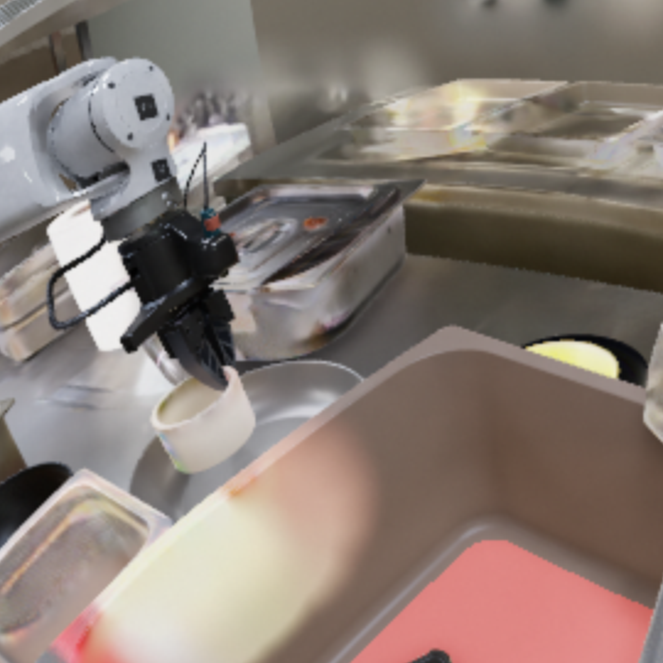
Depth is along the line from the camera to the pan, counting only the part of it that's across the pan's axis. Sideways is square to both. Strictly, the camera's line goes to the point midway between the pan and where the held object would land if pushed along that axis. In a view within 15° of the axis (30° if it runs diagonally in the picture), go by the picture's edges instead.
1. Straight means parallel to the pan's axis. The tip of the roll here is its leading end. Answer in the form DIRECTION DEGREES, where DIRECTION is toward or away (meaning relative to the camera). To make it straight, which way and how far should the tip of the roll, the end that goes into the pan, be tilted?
away 3
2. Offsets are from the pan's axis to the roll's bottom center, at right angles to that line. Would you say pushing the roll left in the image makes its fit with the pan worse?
Yes
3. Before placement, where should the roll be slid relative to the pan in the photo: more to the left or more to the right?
It should be slid more to the right.
